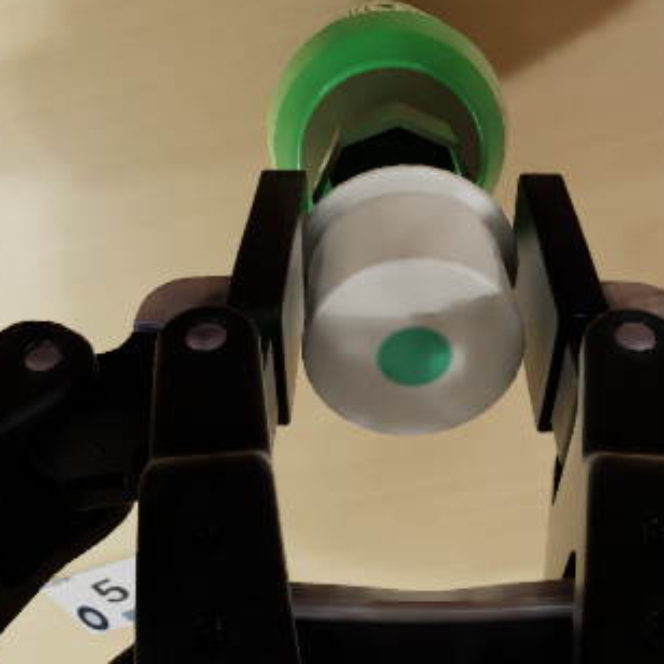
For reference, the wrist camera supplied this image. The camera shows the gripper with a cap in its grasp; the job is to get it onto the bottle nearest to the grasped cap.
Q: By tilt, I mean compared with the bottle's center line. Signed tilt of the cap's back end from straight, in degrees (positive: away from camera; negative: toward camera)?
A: +10°

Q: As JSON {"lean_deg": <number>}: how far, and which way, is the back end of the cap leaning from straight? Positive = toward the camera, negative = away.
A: {"lean_deg": -10}

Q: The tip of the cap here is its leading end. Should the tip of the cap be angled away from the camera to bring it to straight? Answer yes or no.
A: yes

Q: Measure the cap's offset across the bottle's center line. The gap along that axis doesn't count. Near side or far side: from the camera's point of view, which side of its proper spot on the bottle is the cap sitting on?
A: Far side

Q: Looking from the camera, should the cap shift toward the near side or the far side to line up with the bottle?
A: Near side

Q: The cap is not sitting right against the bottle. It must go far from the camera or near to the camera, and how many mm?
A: Near to the camera, by 7 mm.
